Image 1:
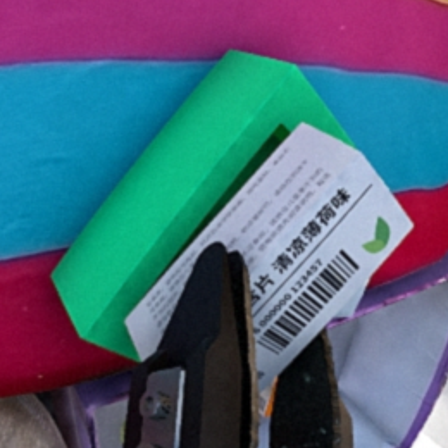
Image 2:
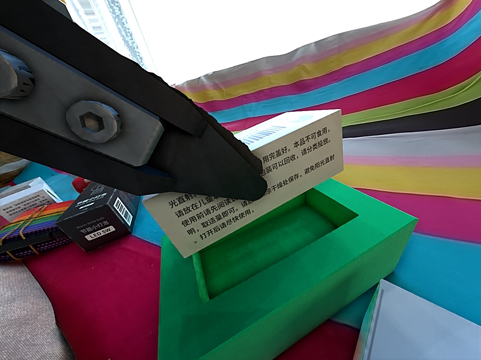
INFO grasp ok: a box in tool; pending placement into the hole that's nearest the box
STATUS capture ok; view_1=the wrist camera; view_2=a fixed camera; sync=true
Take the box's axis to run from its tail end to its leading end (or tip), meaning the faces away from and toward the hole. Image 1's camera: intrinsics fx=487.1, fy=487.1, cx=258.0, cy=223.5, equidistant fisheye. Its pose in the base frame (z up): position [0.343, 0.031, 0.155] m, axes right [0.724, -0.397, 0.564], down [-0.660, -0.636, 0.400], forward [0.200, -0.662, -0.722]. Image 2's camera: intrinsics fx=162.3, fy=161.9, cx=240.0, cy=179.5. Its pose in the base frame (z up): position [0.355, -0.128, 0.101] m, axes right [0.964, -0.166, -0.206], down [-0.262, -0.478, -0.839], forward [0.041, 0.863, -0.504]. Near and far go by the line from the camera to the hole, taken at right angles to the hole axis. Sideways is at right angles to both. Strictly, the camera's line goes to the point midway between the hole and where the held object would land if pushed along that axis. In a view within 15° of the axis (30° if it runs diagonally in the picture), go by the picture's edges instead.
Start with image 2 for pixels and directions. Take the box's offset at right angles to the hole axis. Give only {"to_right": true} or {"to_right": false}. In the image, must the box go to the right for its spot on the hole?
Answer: {"to_right": true}
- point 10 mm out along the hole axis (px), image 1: x=255, y=256
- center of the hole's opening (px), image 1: x=238, y=242
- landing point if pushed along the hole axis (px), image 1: x=221, y=230

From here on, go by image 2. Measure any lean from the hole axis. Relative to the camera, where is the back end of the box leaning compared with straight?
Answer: Away from the camera

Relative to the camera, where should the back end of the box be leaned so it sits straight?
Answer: Toward the camera
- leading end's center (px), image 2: x=254, y=193

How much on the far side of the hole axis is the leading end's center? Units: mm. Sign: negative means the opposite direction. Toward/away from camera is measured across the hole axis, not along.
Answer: 8

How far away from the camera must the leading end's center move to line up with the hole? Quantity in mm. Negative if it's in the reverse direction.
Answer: -8
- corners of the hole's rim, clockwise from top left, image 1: x=281, y=121, x=331, y=180, x=201, y=347, x=130, y=313

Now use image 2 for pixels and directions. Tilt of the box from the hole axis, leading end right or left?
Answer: right

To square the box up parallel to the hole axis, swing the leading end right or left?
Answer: left
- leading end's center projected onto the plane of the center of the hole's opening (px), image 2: x=259, y=215
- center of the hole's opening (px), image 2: x=268, y=226
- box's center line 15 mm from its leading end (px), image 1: x=271, y=278
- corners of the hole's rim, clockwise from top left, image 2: x=189, y=235, x=305, y=182, x=360, y=215, x=200, y=305
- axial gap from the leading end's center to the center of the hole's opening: 15 mm
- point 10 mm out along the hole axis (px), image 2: x=265, y=210
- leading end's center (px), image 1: x=246, y=251
